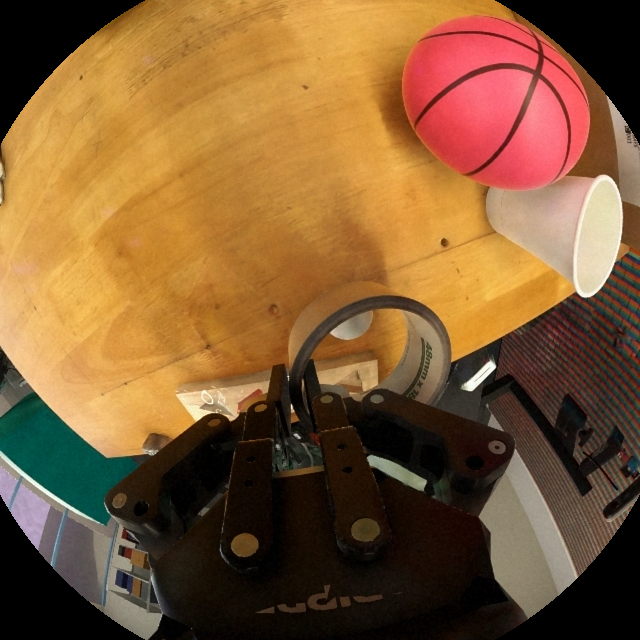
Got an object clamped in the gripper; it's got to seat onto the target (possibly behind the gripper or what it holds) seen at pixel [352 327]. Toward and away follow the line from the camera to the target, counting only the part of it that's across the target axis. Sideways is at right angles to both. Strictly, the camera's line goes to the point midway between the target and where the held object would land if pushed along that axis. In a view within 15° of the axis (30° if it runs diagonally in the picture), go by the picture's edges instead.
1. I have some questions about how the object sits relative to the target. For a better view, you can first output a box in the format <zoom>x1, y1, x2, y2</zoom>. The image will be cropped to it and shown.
<zoom>280, 230, 510, 460</zoom>
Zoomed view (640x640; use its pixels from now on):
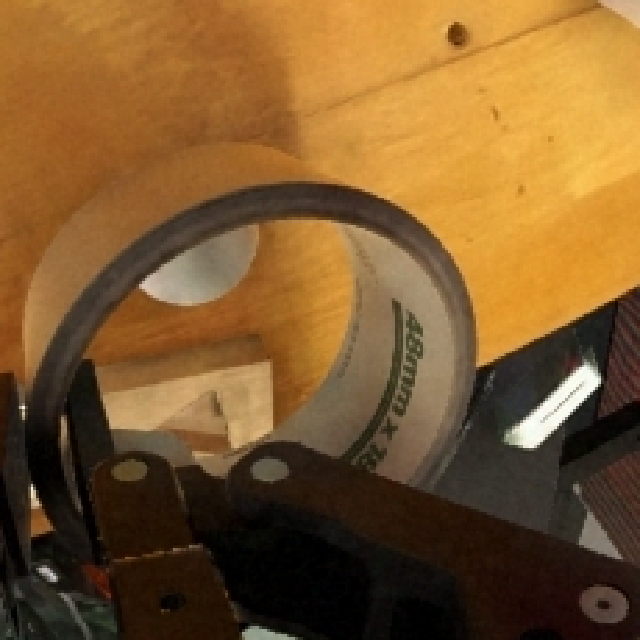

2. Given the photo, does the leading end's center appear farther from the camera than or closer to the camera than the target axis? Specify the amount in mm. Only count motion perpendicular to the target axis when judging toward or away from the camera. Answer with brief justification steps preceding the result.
Leading end at (211, 327), target at (201, 271)
Gap along the axis ≈ 13.9 mm
Pushed straight on, it lands at (199, 295)
Its miss has a component of 21.9 px farther from the camera
Scale that way ≈ 3.09 px/mm
Offset = 21.9 / 3.09 = 7.1 mm
So: farther, 7.1 mm

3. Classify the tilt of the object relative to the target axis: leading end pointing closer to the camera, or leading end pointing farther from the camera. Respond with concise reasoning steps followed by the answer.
Leading end at (211, 327)
30 mm back along its center line: (249, 382)
If it were straight, that would be at (241, 411)
The difference has a component of 20.8 px closer to the camera
At about 3.23 px/mm, that's 20.8 / 3.23 = 6.4 mm
Its tail end leans asin(6.4 / 30) = 12° that way, so its leading end points farther from the camera
So: farther
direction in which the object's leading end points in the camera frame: [-0.14, -0.29, 0.95]
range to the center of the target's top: 18.0 cm
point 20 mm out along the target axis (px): (219, 317)
